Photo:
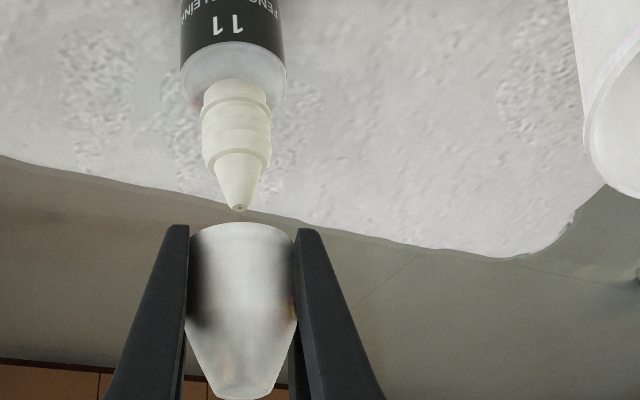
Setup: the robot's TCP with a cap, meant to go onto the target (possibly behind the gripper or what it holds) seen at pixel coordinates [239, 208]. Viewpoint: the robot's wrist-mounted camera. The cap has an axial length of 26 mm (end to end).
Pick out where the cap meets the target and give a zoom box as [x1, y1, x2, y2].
[110, 130, 380, 400]
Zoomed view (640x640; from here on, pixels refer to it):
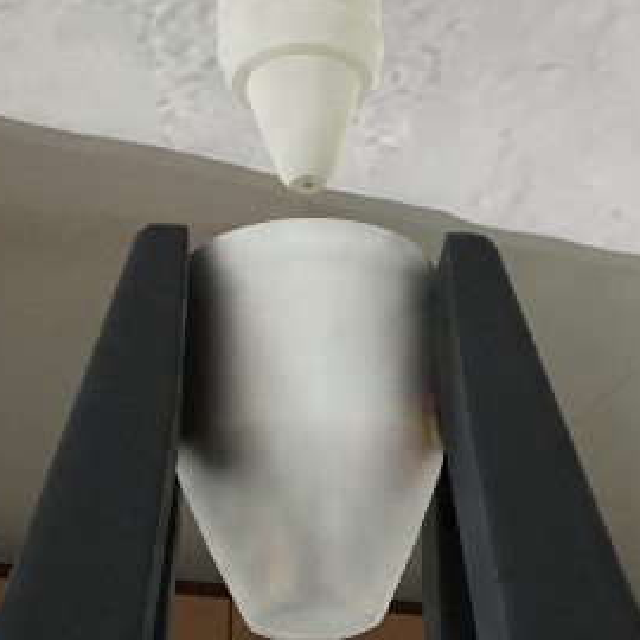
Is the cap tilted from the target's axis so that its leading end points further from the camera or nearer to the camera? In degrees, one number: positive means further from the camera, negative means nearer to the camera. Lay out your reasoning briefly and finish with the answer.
If it were straight, the cap would be seen about 62° from end-on
It's seen about 62° from end-on
Its tail end leans 62 - 62 = 0°
Answer: 0
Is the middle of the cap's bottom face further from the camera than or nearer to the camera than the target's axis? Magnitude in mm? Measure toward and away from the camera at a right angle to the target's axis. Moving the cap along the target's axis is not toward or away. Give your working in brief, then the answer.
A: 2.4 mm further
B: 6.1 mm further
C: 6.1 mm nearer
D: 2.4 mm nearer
Leading end at (305, 281), target at (307, 185)
Gap along the axis ≈ 9.8 mm
Pushed straight on, it lands at (304, 168)
Its miss has a component of 16.1 px nearer to the camera
Scale that way ≈ 6.82 px/mm
Offset = 16.1 / 6.82 = 2.4 mm
Answer: D
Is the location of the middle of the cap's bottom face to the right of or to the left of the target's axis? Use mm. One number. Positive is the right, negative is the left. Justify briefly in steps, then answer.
Leading end at (305, 281), target at (307, 185)
Gap along the axis ≈ 9.8 mm
Pushed straight on, it lands at (304, 168)
Its miss has a component of 2.1 px to the left
Scale that way ≈ 12.95 px/mm
Offset = 2.1 / 12.95 = 0.2 mm
Answer: -0.2
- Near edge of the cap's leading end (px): (305, 216)
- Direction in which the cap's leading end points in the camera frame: [-0.08, -0.85, 0.52]
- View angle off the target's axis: 58°
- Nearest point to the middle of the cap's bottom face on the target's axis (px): (307, 296)
